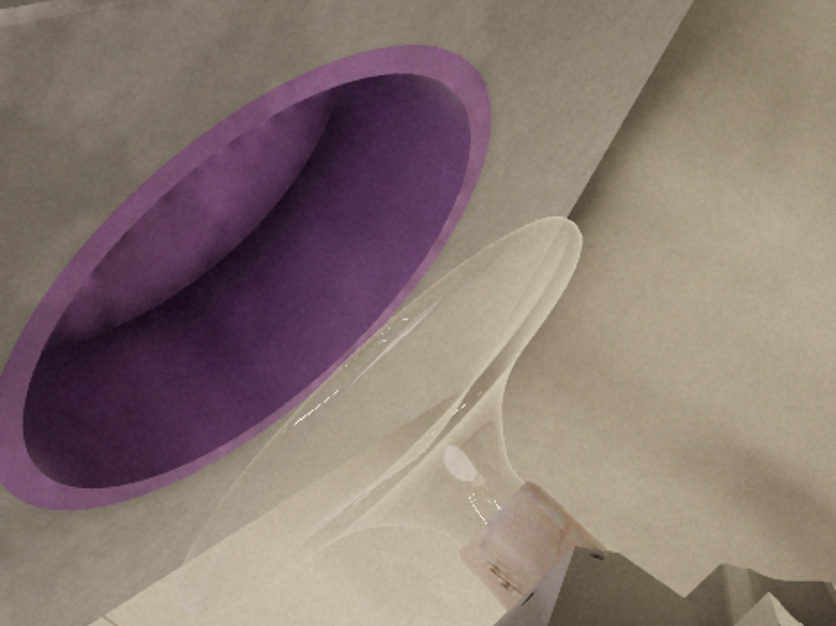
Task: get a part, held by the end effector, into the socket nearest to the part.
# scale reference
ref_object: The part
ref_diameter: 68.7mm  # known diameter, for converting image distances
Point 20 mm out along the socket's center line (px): [374, 396]
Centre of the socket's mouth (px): [273, 294]
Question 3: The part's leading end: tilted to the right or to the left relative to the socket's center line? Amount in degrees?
Left, 1°
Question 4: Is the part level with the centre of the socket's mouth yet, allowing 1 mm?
No
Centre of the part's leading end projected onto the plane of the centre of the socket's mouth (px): [273, 294]
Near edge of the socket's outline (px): [170, 188]
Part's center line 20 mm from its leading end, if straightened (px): [495, 520]
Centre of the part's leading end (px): [388, 411]
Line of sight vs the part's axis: 79°
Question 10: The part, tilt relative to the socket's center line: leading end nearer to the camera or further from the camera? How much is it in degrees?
Nearer, 5°
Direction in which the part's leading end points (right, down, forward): [-0.72, -0.69, 0.11]
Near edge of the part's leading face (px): [340, 362]
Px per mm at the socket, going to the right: 7.6
